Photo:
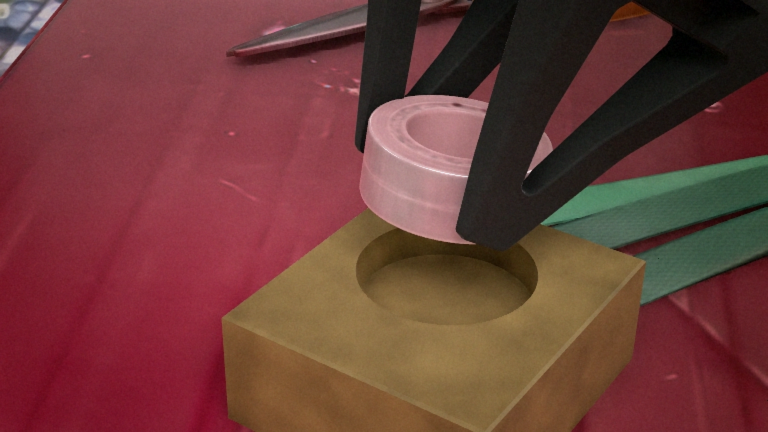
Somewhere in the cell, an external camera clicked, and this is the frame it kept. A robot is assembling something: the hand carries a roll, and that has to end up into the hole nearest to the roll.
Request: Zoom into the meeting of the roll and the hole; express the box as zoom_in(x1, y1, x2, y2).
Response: zoom_in(280, 40, 610, 370)
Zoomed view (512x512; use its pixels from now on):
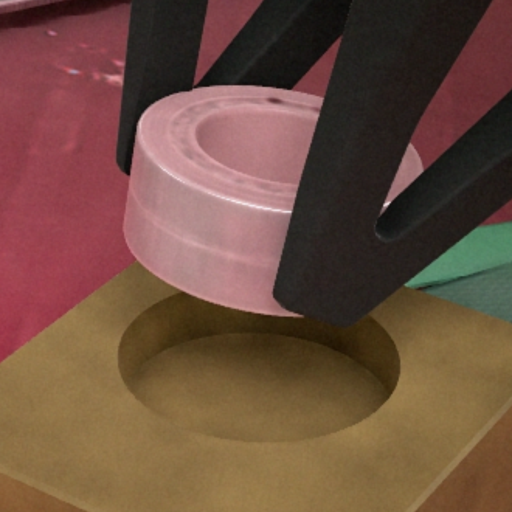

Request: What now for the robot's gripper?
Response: Swing the roll's top 6.7 deg left and 3.8 deg to the near side, pivoting on its leading end. Shift the roll 3.8 mm to the near side. Then guide it straight in.

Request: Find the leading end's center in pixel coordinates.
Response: (262, 245)

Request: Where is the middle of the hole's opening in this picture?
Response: (258, 357)

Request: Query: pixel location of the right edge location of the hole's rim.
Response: (400, 363)

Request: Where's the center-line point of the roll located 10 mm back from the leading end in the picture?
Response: (273, 185)

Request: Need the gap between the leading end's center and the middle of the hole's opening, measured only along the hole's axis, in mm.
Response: 17.3 mm

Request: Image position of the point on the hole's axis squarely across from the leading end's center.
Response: (262, 259)

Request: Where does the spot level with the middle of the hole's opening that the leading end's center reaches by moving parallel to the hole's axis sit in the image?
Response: (258, 342)

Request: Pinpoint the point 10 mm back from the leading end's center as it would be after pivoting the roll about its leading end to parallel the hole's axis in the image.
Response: (265, 186)
